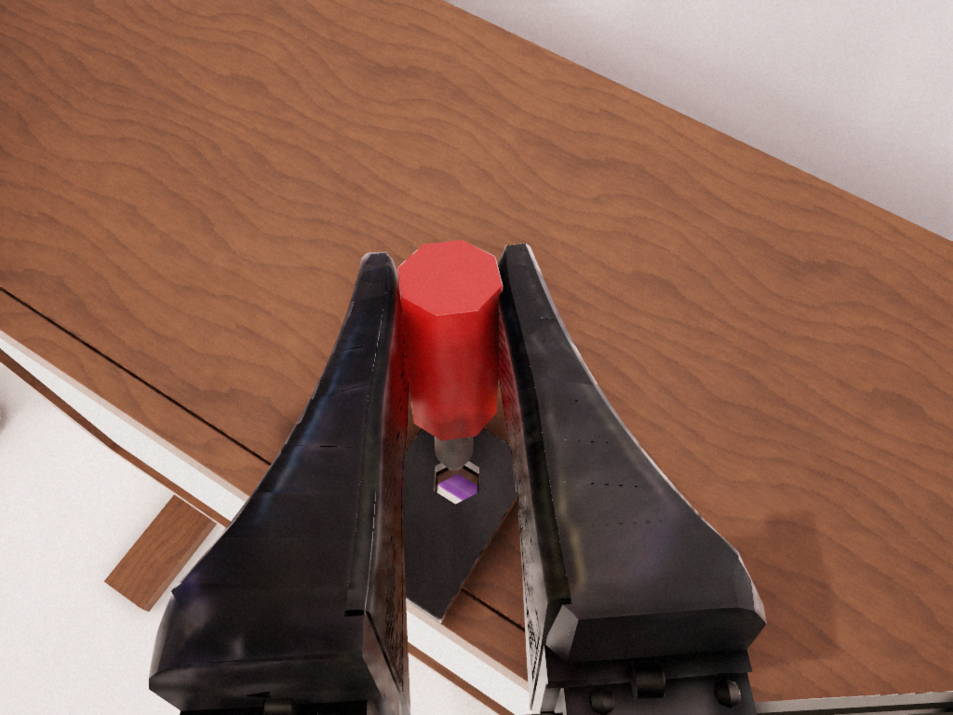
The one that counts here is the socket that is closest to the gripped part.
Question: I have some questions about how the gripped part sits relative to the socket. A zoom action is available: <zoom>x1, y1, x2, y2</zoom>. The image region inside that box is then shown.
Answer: <zoom>370, 340, 550, 520</zoom>
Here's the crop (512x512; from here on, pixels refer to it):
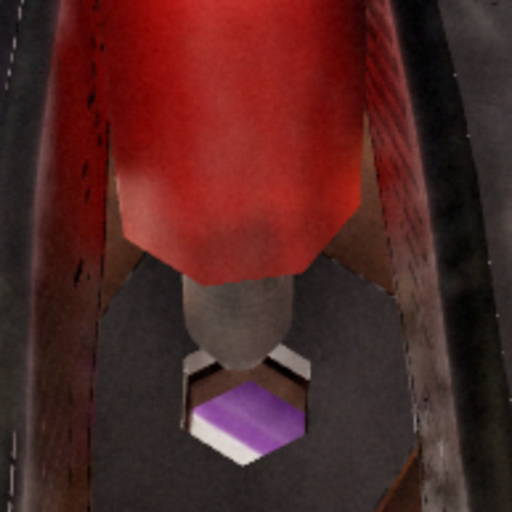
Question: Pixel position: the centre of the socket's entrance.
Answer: [246, 394]
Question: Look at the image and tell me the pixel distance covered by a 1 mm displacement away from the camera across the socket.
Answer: 12.7
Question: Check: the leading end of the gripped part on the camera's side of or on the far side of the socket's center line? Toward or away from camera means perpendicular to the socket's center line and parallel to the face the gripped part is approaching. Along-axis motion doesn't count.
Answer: far side
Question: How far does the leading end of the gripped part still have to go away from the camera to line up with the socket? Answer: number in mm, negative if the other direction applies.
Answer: -3
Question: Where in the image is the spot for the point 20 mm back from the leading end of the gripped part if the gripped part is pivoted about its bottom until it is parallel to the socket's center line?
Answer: [238, 261]
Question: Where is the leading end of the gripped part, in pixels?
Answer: [239, 348]
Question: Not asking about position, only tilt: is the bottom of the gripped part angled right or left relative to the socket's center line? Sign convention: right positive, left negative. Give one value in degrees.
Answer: 0.3
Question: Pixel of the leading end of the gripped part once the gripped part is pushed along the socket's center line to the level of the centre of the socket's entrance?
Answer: [239, 356]
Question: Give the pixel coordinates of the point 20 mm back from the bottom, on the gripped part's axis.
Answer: [235, 200]
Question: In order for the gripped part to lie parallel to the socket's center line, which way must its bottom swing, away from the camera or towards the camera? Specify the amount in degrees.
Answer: 13.4° away
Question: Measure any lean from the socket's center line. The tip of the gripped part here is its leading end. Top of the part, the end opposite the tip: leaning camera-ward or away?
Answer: Away
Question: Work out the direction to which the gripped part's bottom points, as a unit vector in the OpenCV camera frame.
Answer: [-0.01, 0.62, 0.79]
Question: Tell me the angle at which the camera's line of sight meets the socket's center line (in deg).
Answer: 16.1
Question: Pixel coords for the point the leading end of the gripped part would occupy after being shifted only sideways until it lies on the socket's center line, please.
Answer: [246, 387]
